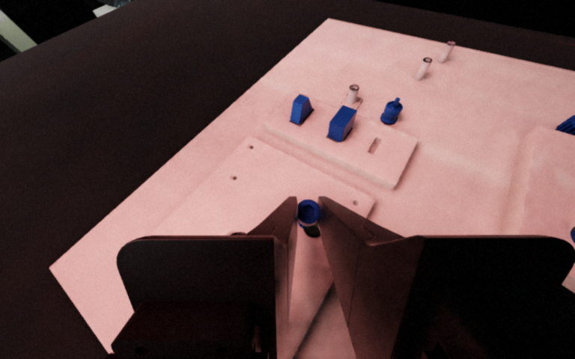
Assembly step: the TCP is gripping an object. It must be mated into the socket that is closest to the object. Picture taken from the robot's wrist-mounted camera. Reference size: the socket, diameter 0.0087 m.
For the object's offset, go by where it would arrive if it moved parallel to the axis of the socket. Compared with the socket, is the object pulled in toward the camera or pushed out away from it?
Pushed out

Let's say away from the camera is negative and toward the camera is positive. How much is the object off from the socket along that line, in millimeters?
-2 mm

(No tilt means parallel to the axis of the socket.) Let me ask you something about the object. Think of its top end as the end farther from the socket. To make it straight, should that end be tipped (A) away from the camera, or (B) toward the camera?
A

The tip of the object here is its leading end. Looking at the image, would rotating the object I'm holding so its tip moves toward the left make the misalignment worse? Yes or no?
Yes

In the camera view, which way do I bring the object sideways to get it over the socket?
To the right

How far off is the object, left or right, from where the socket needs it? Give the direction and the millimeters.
6 mm left

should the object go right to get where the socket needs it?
yes
